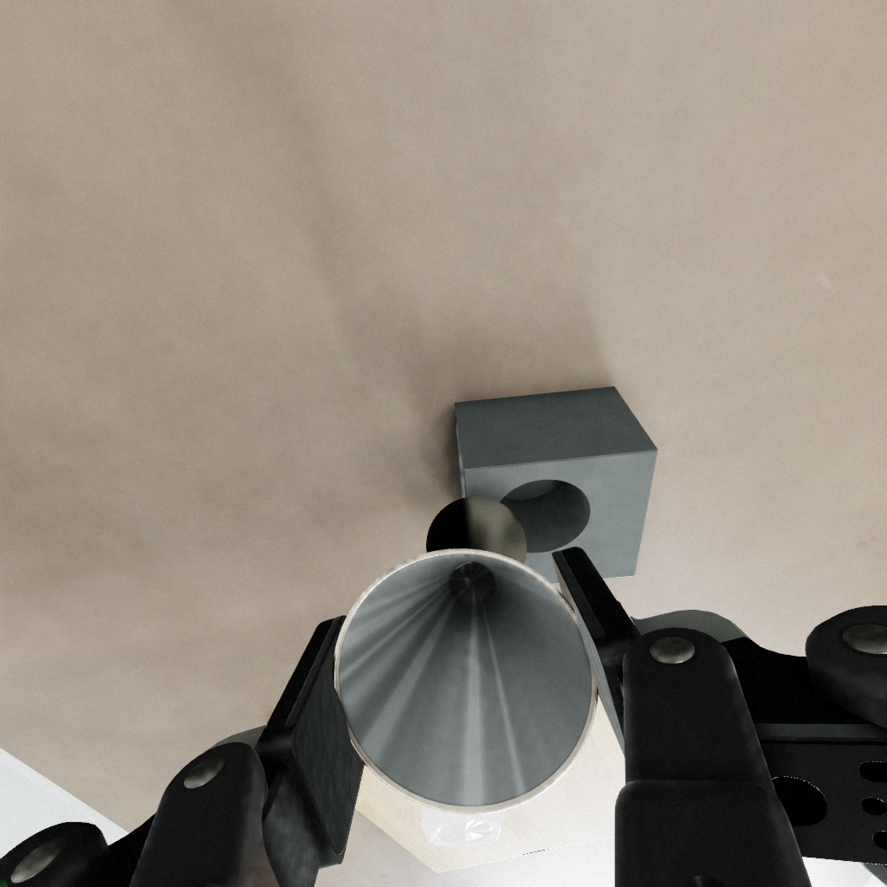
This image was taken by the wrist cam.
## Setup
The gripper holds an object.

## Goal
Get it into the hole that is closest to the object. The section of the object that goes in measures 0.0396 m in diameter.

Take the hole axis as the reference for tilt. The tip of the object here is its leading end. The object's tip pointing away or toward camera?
away

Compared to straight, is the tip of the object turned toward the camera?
No

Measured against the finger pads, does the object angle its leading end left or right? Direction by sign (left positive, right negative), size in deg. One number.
-0.5
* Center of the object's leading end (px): (476, 546)
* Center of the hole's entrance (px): (541, 518)
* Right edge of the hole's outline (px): (590, 508)
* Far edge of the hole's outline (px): (546, 551)
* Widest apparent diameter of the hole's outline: 99 px
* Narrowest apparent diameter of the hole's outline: 71 px
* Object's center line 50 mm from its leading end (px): (472, 580)
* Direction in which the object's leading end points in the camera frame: [0.08, -0.01, 1.00]
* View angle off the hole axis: 44.5°
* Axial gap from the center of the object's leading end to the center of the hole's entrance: 14.2 mm
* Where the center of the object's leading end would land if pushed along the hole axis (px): (472, 521)
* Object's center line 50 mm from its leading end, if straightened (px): (492, 661)
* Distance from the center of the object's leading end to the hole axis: 28.9 mm
